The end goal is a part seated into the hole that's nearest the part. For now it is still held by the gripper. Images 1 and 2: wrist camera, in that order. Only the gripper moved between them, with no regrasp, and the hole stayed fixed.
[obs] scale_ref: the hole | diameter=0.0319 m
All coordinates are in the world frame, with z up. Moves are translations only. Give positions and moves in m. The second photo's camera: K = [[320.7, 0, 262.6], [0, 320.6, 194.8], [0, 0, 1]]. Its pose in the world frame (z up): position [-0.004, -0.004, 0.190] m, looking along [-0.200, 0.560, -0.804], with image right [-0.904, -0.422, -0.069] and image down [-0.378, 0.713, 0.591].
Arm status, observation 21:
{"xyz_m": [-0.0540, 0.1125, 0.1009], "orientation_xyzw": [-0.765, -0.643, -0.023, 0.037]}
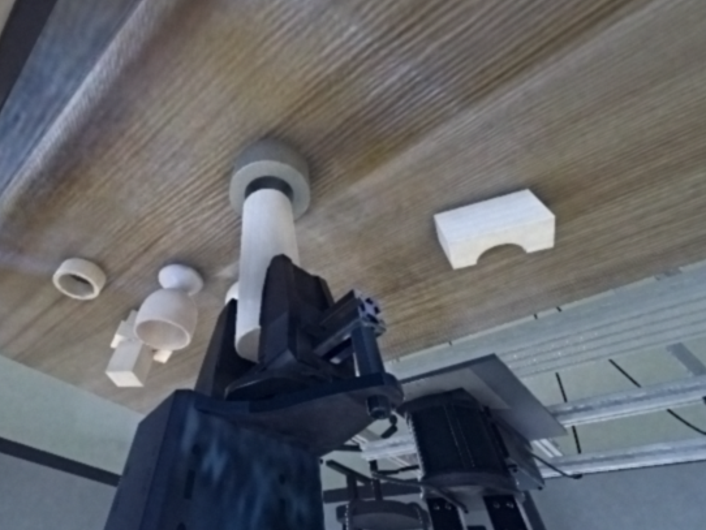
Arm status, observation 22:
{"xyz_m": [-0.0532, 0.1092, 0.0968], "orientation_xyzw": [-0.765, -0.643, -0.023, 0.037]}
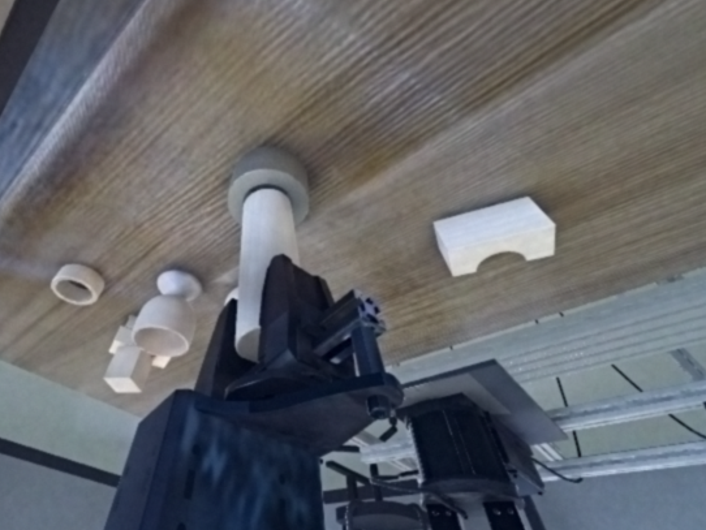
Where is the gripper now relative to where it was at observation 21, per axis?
[0.0008, -0.0033, -0.0041]
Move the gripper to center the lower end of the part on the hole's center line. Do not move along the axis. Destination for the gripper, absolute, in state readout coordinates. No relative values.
[-0.0532, 0.1091, 0.0968]
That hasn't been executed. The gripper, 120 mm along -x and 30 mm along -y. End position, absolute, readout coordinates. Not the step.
[-0.1732, 0.0792, 0.0968]
